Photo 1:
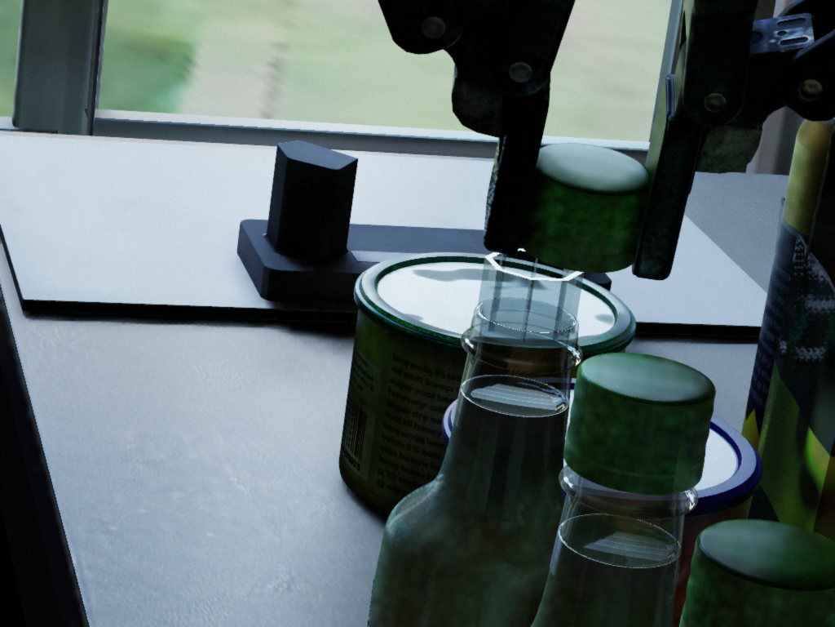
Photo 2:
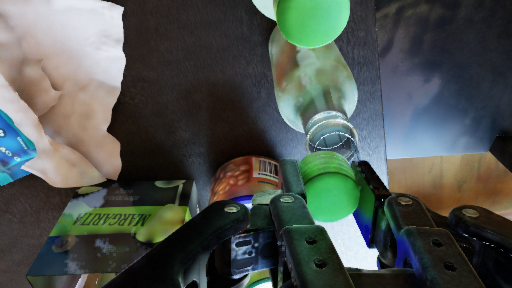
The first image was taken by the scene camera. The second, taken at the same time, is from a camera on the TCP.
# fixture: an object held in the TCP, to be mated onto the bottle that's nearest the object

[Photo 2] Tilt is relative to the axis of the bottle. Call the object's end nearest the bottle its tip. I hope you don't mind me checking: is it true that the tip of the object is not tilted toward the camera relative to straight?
Yes
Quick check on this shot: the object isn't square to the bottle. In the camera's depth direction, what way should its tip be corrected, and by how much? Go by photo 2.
Toward the camera, 7°
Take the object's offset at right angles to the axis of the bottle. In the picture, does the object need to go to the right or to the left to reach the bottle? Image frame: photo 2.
It needs to go to the right.
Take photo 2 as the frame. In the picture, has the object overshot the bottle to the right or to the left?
It has overshot to the left.
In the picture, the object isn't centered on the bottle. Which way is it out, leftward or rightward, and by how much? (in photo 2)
Leftward, 8.6 mm
